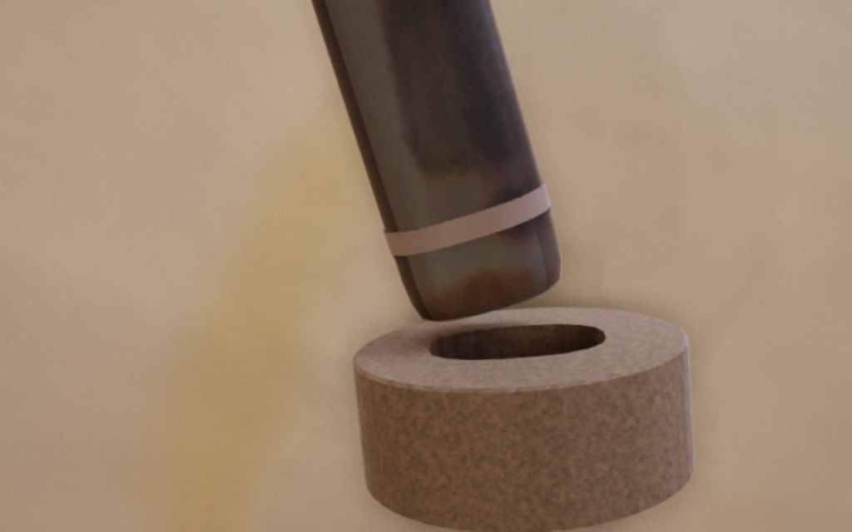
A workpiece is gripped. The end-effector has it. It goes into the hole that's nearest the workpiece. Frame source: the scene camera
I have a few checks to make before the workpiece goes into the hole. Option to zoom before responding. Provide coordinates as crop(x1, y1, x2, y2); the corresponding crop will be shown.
crop(230, 0, 710, 480)
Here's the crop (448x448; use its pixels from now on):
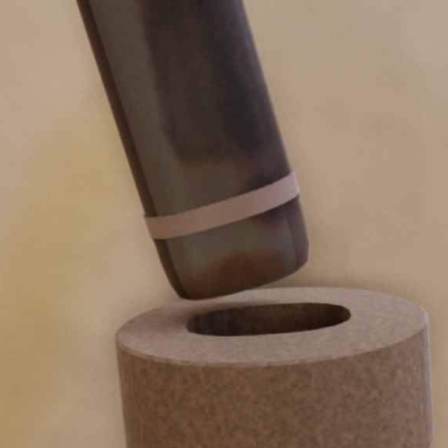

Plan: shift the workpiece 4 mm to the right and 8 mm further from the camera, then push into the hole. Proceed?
Not yet. That move goes the wrong way. Tilt the workpiece's back end 12° to the right and 7° further from the camera, pivoting on its leading end. Shift the workpiece 4 mm to the right and 8 mm nearer to the camera. Then push it straight in.
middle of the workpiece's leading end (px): (244, 277)
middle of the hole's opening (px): (267, 318)
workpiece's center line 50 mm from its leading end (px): (171, 41)
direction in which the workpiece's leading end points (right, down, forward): [0.30, 0.93, 0.23]
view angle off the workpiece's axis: 73°
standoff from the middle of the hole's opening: 7 mm
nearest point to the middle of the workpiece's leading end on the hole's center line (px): (264, 283)
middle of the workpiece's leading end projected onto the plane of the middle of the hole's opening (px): (247, 310)
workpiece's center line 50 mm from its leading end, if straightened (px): (224, 32)
